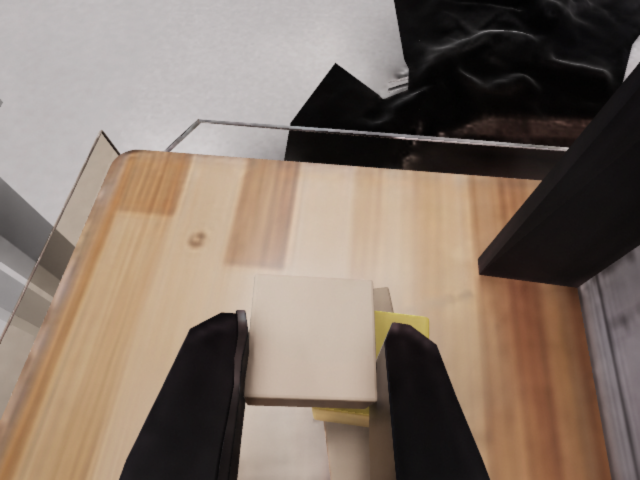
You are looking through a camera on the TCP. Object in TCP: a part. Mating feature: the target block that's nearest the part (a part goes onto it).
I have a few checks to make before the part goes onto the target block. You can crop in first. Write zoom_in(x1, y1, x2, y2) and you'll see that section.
zoom_in(50, 110, 420, 480)
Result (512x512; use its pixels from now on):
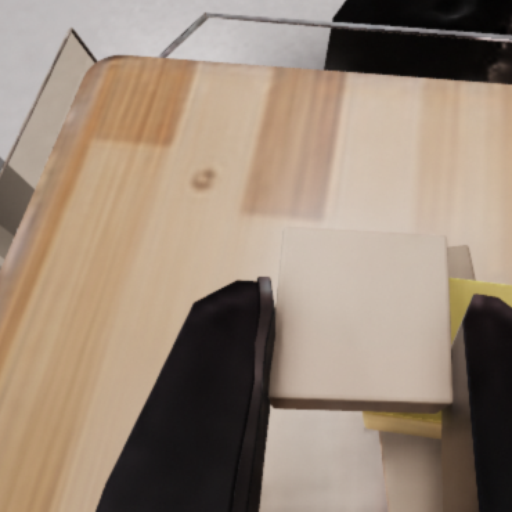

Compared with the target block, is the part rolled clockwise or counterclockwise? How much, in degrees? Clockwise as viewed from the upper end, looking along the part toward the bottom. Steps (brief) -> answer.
Across its bottom, its midline runs from [278, 326] to [435, 332]
Matched to the target block, that would run from [280, 317] to [435, 341]
So it's rolled about 6° counterclockwise
Answer: Counterclockwise, 6 degrees

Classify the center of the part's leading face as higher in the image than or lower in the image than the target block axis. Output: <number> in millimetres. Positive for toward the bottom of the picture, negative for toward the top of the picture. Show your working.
Bottom at [358, 329], target block at [447, 345]
Gap along the axis ≈ 1.8 mm
Pushed straight on, it lands at [358, 331]
Its miss has a component of 13.6 px toward the top of the picture
Scale that way ≈ 5.31 px/mm
Offset = 13.6 / 5.31 = 2.6 mm
Answer: -2.6

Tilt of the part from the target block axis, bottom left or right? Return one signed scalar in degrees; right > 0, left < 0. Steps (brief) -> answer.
Bottom at [358, 329]
10 mm back along its center line: [362, 315]
If it were straight, that would be at [356, 315]
The difference has a component of 6.2 px right
At about 5.76 px/mm, that's 6.2 / 5.76 = 1.1 mm
Its upper end leans asin(1.1 / 10) = 6° that way, so its bottom points left
Answer: -6

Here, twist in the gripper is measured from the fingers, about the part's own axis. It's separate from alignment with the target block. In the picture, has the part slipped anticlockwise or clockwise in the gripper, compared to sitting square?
anticlockwise

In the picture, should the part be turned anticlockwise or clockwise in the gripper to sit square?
clockwise

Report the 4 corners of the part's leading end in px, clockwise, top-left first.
[285, 252], [433, 260], [437, 414], [271, 409]

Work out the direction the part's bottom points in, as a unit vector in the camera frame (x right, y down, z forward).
[-0.10, 0.46, 0.88]

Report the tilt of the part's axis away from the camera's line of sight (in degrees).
14 degrees

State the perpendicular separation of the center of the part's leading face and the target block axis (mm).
17.0 mm
